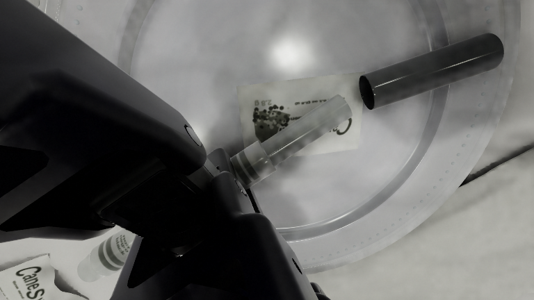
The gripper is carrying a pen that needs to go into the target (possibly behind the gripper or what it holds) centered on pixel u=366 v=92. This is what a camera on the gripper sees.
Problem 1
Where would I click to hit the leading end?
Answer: [343, 105]
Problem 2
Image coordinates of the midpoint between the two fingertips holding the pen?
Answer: [216, 179]
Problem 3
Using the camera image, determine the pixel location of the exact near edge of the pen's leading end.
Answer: [348, 104]
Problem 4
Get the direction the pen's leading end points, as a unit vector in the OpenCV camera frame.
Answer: [0.84, -0.54, -0.07]
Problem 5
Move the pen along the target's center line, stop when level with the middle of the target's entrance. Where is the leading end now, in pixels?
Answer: [369, 97]
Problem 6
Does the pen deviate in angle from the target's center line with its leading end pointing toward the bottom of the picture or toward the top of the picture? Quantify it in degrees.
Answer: 14.5° up
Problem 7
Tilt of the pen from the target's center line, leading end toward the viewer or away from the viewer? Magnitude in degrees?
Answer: 4.1° away
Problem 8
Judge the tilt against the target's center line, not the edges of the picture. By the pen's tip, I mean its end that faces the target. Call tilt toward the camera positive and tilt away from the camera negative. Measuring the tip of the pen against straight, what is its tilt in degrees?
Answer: -4.1°
